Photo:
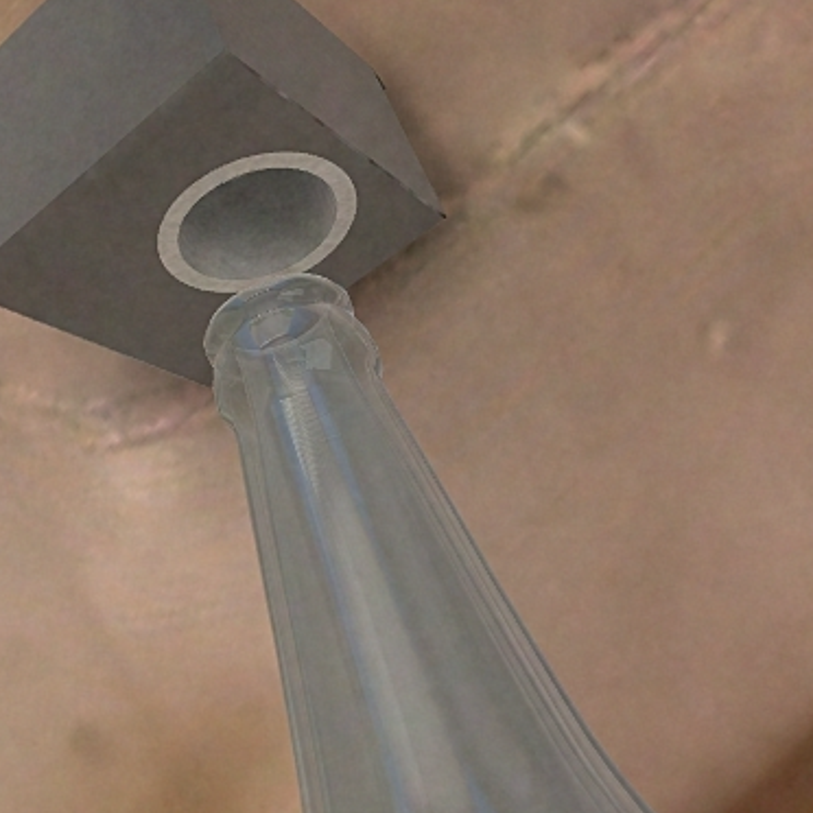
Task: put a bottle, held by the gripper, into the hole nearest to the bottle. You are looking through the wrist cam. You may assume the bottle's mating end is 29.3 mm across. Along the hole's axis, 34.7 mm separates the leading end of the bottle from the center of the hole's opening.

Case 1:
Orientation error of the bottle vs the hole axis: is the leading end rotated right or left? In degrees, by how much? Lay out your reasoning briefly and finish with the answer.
Leading end at (274, 316)
50 mm back along its center line: (371, 579)
If it were straight, that would be at (363, 577)
The difference has a component of 6.4 px right
At about 6.6 px/mm, that's 6.4 / 6.6 = 1.0 mm
Its tail end leans asin(1.0 / 50) = 1° that way, so its leading end points left
=> Left, 1°
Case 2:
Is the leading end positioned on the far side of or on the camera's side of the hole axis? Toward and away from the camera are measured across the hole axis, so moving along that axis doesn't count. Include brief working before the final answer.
Leading end at (274, 316), hole at (258, 227)
Gap along the axis ≈ 34.7 mm
Pushed straight in, it lands at (227, 178)
Its miss has a component of 56.2 px towards the camera
Scale that way ≈ 3.15 px/mm
Offset = 56.2 / 3.15 = 17.8 mm
=> Camera's side
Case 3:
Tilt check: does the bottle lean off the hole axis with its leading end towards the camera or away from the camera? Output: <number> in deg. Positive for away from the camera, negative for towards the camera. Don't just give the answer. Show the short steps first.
If it were straight, the bottle would be seen about 56° from end-on
It's seen about 59° from end-on
Its tail end leans 59 - 56 = 3° away from the camera, so its leading end points towards the camera
=> -3
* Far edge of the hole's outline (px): (274, 273)
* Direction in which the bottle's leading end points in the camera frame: [-0.29, -0.78, 0.55]
